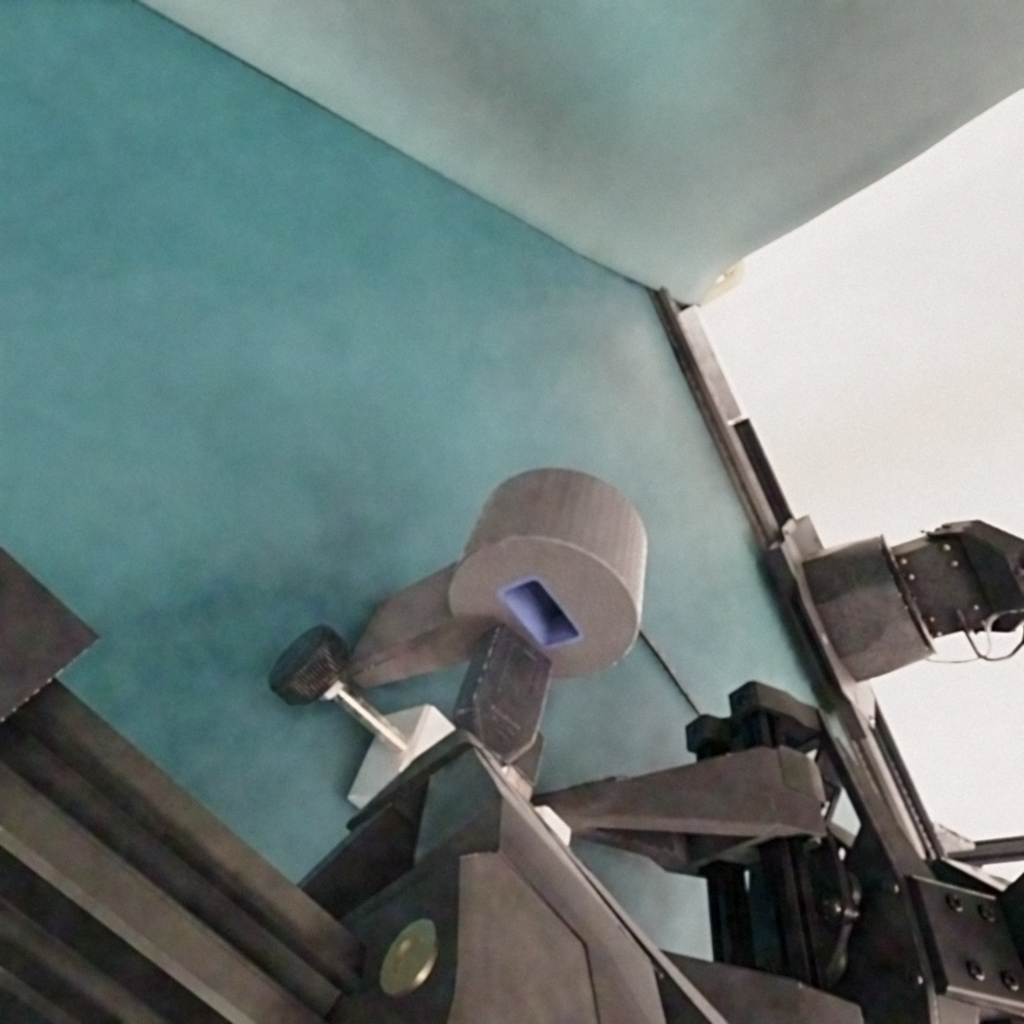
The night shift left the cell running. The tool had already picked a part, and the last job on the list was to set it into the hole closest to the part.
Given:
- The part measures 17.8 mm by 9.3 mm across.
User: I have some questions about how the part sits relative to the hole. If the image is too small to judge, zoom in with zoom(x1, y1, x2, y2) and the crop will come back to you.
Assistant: zoom(390, 510, 650, 770)
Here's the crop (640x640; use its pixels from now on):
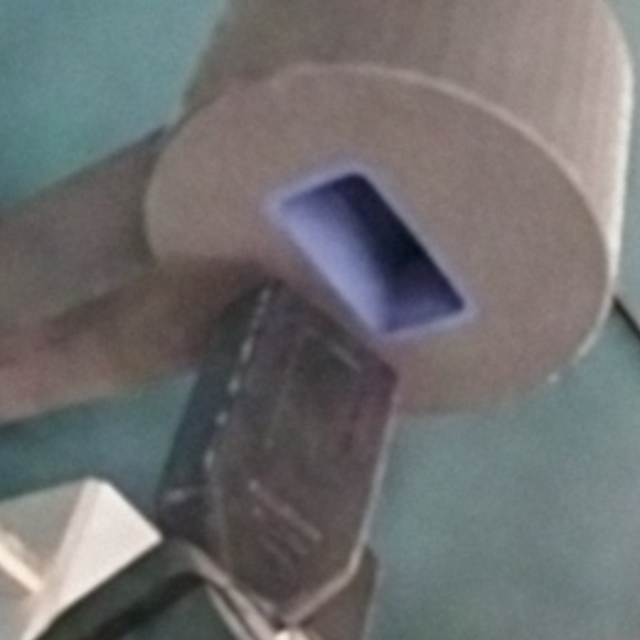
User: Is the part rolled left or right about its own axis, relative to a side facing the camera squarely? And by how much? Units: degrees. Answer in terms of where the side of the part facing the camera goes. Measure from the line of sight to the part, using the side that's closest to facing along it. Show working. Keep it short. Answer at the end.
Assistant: Across its leading end, its midline runs from (246, 287) to (376, 393)
Square to the camera, that would run from (226, 313) to (398, 369)
So it's rolled about 30° right
So: 30° right
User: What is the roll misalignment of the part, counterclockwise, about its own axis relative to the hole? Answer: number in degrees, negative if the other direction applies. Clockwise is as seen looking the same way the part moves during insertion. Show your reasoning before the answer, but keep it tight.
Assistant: Across its leading end, its midline runs from (246, 287) to (376, 393)
Matched to the hole, that would run from (260, 280) to (361, 399)
So it's rolled about 13° counterclockwise
So: +13
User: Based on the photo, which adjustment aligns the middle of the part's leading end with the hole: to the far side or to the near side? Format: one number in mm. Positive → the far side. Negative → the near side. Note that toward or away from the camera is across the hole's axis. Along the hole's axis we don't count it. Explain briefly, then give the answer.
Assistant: Leading end at (312, 341), hole at (371, 257)
Gap along the axis ≈ 2.2 mm
Pushed straight in, it lands at (316, 324)
Its miss has a component of 79.7 px to the far side
Scale that way ≈ 7.22 px/mm
Offset = 79.7 / 7.22 = 11.0 mm
So: -11.0
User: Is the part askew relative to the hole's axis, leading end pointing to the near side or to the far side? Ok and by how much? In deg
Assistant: 0°
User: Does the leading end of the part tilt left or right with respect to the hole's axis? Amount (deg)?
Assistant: 1° right
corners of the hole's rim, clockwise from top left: (267, 204), (361, 168), (473, 309), (380, 339)
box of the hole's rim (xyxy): [267, 168, 473, 339]
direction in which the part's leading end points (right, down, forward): [0.23, -0.57, 0.78]
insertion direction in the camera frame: [0.22, -0.58, 0.79]
